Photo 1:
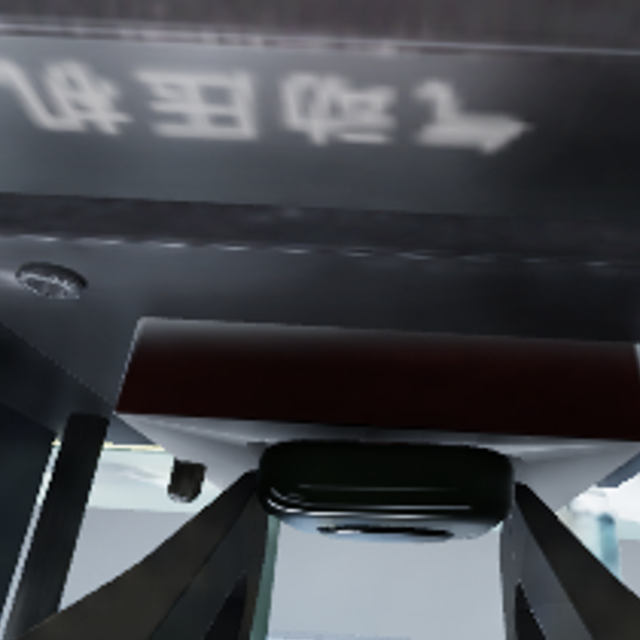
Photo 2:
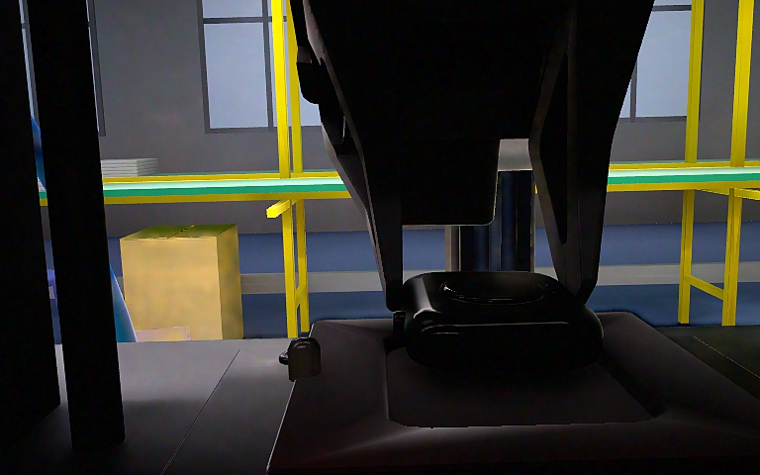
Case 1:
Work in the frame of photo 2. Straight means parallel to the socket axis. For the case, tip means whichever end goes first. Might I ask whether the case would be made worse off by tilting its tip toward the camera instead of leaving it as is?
No
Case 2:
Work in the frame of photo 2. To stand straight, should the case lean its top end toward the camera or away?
away
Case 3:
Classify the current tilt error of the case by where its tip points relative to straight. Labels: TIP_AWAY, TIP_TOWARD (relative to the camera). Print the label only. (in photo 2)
TIP_AWAY
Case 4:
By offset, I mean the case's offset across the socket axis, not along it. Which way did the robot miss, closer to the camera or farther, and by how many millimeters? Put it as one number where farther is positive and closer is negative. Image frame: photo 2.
+16.8 mm
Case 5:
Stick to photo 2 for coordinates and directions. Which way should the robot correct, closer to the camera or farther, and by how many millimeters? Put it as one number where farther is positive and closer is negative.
-16.8 mm
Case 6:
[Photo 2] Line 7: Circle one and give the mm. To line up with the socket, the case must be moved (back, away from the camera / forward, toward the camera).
Forward, toward the camera, 16.8 mm
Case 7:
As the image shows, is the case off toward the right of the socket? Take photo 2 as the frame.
No
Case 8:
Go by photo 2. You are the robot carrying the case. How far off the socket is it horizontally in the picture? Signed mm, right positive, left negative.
-2.2 mm
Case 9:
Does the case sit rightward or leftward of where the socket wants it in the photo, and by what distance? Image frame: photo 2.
Leftward, 2.2 mm
